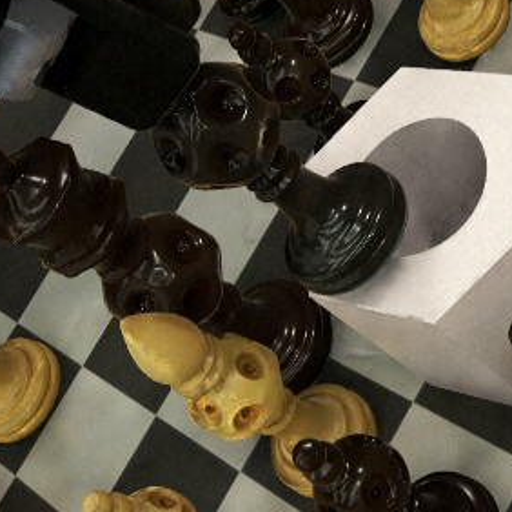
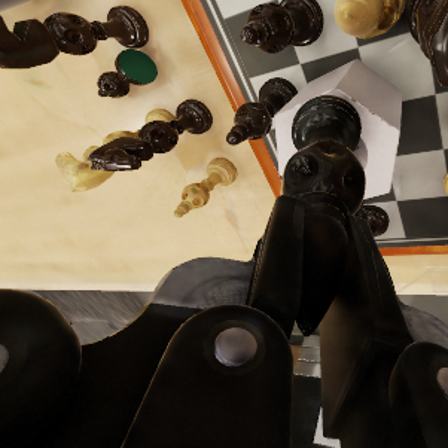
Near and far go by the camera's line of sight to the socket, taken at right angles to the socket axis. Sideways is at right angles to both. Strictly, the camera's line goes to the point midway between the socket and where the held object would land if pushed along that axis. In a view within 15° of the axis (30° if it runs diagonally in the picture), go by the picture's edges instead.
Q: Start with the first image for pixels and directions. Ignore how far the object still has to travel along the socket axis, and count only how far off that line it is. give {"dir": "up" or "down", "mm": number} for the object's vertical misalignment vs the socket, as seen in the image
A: {"dir": "down", "mm": 17.7}
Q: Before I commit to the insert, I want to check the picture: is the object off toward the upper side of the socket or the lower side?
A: It's off toward the lower side in the picture.
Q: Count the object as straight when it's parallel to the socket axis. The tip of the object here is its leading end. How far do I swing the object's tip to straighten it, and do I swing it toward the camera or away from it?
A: 12°, away from the camera
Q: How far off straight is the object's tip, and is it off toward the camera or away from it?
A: 12°, toward the camera
